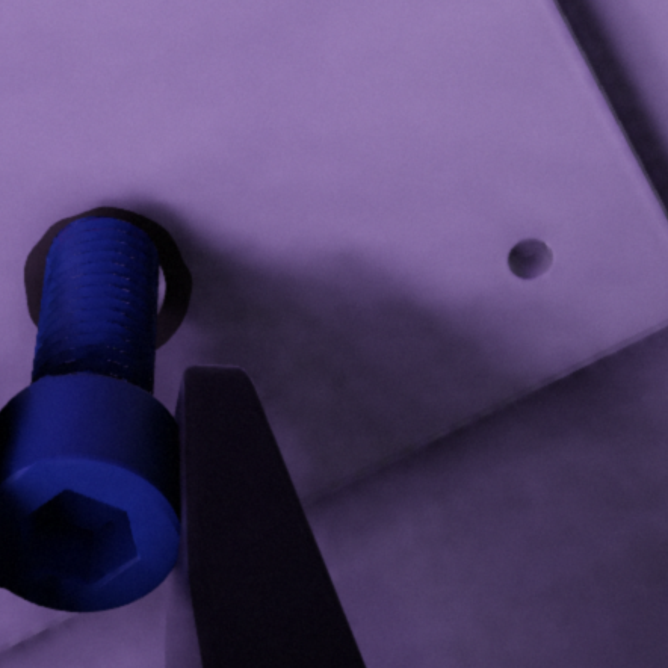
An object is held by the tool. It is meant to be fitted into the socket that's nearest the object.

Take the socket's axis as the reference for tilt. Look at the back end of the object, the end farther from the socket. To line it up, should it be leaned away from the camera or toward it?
Toward it

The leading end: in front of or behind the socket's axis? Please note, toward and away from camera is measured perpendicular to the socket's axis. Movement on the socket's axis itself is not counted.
In front

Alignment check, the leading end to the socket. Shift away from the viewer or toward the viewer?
Away
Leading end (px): x=103, y=256
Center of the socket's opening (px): x=107, y=287
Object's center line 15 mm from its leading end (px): x=91, y=389
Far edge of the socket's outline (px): x=101, y=340
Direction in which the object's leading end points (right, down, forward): [0.01, -0.50, 0.87]
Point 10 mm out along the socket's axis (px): x=101, y=348
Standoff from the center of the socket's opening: 4.4 mm
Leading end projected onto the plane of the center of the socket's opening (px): x=105, y=232
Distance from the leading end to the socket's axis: 4.5 mm
